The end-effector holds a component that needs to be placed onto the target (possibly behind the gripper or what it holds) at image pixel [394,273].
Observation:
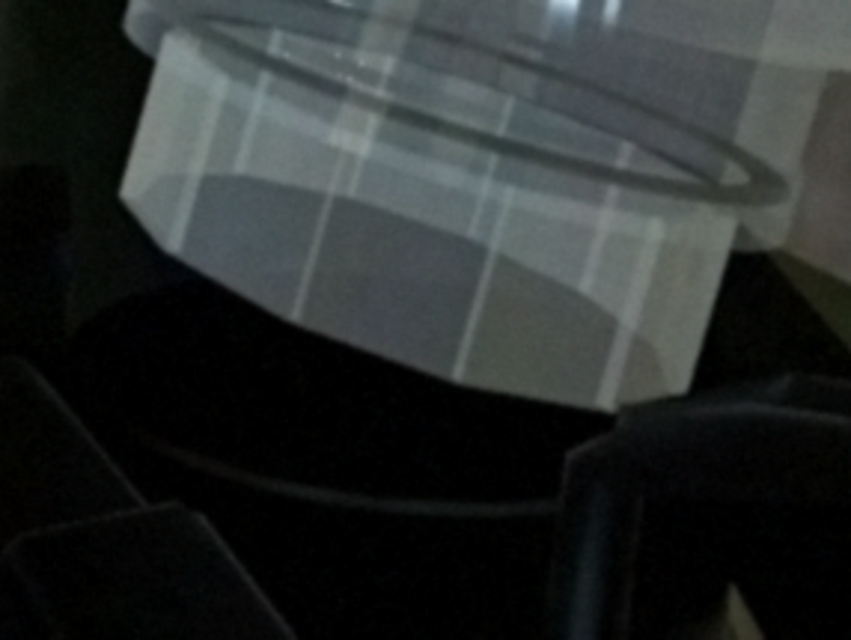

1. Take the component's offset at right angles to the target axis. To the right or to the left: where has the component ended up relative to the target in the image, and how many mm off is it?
To the right, 1.4 mm
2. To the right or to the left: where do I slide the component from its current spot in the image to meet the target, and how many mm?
To the left, 1.4 mm
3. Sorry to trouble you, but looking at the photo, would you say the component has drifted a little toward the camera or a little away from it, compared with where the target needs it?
toward
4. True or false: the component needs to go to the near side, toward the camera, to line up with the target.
False
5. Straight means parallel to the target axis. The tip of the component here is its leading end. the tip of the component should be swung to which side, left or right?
right
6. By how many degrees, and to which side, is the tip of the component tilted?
13.9° to the left
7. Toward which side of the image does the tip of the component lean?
Left
